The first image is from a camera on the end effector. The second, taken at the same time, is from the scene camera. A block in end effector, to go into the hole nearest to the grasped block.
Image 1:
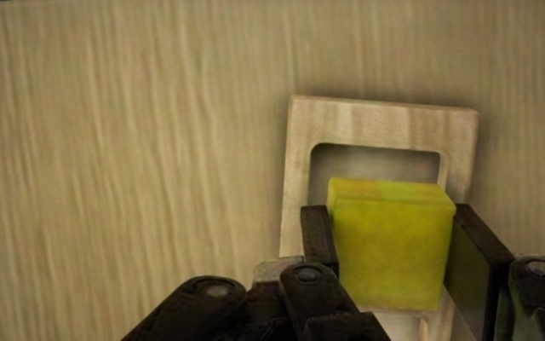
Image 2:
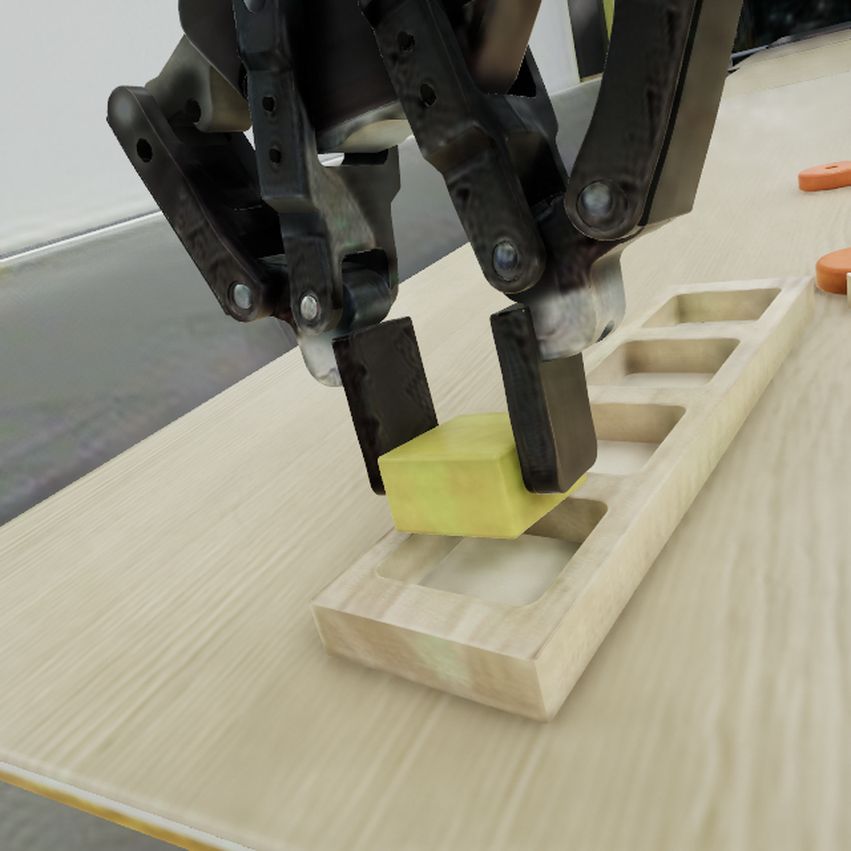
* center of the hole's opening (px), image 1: (373, 212)
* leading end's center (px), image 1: (377, 229)
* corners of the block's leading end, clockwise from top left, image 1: (328, 175), (440, 183), (423, 280), (318, 274)
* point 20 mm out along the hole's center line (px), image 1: (379, 231)
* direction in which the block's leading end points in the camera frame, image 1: [-0.01, -0.32, 0.95]
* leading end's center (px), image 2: (492, 507)
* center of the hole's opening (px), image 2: (493, 537)
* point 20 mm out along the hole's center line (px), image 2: (473, 454)
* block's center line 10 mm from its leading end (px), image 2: (482, 464)
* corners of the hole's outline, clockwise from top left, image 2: (368, 573), (465, 485), (616, 502), (530, 609)
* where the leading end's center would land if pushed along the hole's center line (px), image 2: (497, 527)
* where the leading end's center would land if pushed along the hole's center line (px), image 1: (376, 224)
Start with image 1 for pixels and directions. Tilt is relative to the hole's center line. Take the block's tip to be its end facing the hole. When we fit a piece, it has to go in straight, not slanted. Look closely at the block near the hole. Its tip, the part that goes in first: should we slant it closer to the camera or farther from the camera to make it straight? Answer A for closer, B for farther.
B
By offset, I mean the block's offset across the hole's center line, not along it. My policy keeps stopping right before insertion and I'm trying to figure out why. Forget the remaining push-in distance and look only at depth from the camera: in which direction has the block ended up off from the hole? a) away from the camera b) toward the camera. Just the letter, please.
a
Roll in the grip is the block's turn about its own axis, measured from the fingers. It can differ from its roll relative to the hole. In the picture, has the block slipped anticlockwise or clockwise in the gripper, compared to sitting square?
clockwise
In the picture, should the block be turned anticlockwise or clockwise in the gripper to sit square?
anticlockwise
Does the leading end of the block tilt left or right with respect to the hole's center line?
left
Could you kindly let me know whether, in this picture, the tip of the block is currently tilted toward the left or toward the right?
The tip is tilted toward the left.
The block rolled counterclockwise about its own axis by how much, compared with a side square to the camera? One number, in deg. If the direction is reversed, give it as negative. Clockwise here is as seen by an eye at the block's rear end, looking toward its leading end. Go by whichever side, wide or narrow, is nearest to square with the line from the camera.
-28
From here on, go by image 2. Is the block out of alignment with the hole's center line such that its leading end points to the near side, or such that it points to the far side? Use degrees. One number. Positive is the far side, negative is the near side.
-9
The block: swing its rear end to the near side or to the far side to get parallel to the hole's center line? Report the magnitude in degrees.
9° to the near side
